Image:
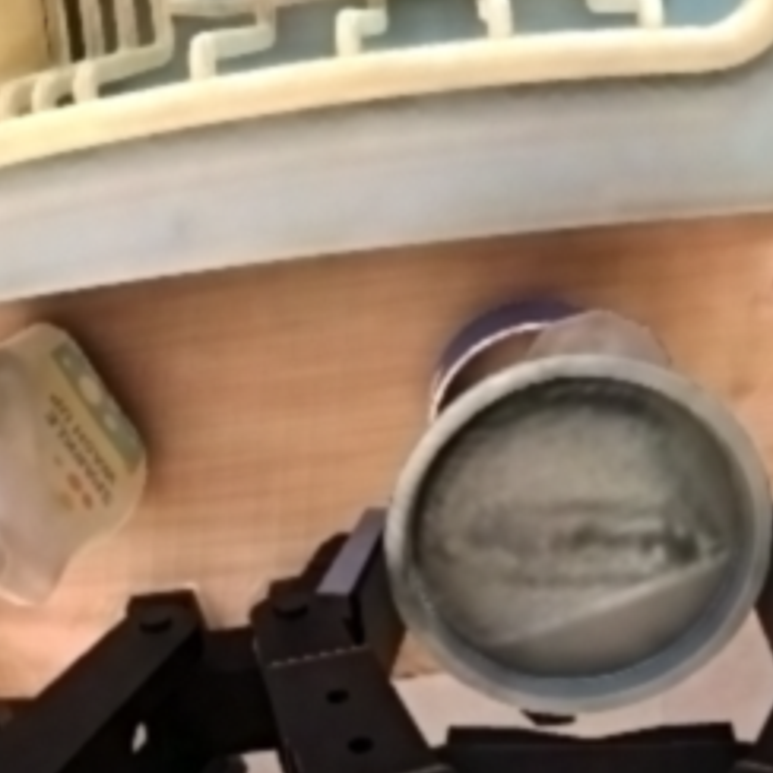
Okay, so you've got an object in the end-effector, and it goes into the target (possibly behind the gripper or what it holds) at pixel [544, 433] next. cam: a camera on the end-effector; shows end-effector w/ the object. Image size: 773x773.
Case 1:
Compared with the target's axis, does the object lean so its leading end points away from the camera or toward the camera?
away

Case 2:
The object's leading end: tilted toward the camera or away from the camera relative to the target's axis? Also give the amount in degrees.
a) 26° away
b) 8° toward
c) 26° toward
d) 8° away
d

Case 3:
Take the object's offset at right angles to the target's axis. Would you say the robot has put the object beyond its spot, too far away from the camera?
No

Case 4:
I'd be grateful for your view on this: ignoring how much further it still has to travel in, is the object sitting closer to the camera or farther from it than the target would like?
closer

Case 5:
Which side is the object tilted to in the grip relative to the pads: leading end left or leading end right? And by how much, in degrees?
6° left

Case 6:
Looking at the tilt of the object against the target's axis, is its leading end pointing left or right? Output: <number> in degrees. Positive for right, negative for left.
0
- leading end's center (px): [578, 532]
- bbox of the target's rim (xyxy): [434, 328, 652, 528]
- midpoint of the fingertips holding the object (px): [583, 557]
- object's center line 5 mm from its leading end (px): [582, 543]
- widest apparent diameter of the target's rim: 222 px
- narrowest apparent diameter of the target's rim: 200 px
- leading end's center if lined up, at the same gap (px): [596, 608]
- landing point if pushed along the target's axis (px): [531, 375]
